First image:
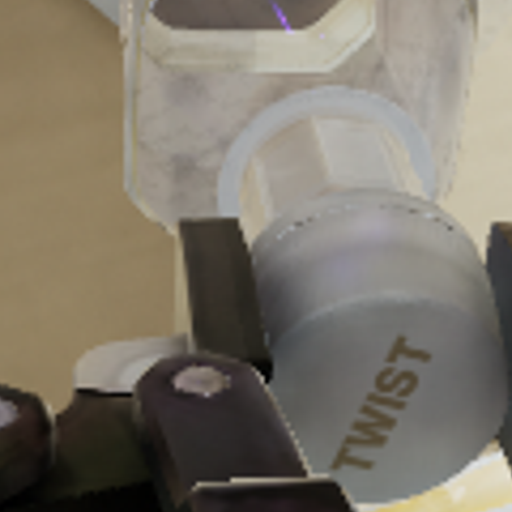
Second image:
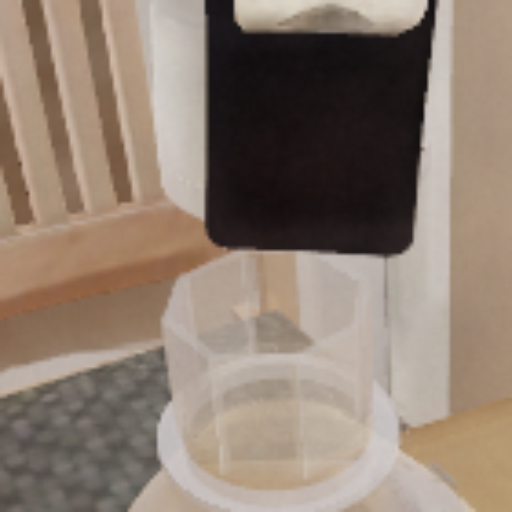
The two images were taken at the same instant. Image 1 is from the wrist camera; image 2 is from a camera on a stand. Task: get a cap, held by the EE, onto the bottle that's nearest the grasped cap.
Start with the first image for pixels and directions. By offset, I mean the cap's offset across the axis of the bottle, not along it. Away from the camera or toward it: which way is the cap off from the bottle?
toward
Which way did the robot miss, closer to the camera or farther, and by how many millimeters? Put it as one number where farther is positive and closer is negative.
-4.9 mm
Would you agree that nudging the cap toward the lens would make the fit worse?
Yes
